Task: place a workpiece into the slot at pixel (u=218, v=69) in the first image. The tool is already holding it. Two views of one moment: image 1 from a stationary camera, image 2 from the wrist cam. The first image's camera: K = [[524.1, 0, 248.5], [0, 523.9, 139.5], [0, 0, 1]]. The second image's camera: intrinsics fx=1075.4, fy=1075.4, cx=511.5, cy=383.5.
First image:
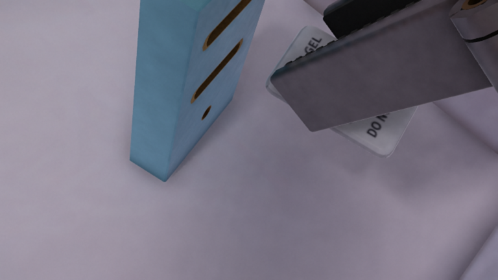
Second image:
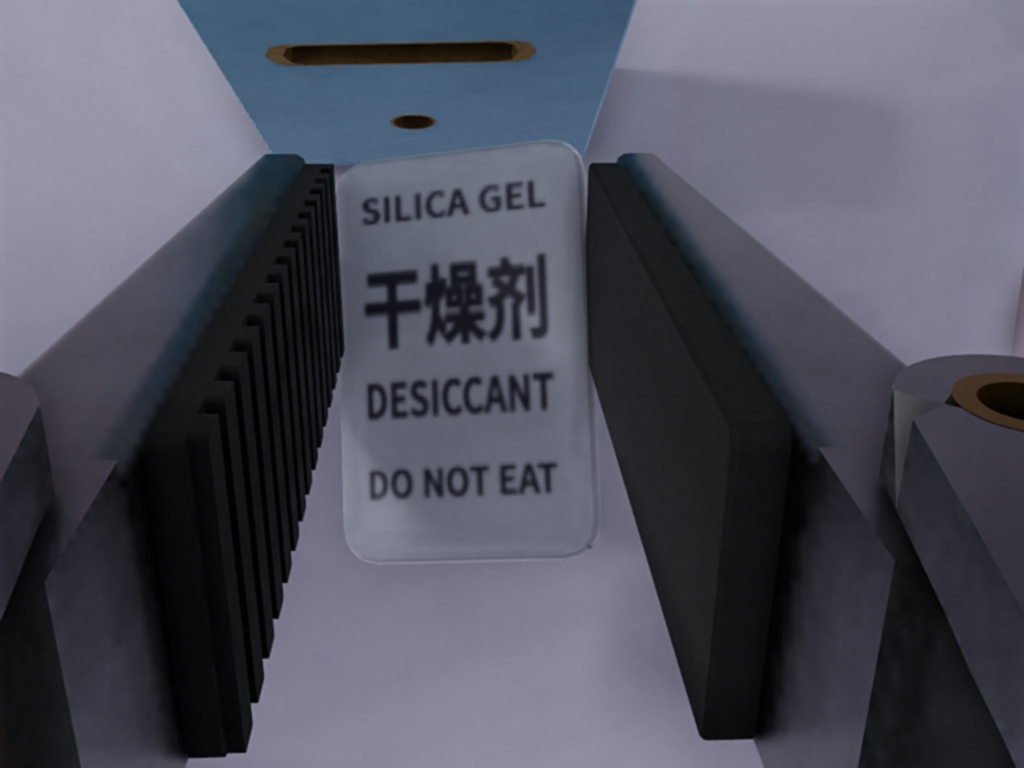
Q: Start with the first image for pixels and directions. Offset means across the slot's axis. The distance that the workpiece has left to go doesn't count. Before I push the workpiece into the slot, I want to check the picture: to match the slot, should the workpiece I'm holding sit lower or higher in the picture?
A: lower
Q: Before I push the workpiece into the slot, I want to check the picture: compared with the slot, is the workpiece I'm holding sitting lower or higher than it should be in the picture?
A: higher
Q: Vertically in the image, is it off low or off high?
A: High
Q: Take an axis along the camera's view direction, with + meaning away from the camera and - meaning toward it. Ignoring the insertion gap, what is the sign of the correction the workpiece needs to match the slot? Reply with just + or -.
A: +
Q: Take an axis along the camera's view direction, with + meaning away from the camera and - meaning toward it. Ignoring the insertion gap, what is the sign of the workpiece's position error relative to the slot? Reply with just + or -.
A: -
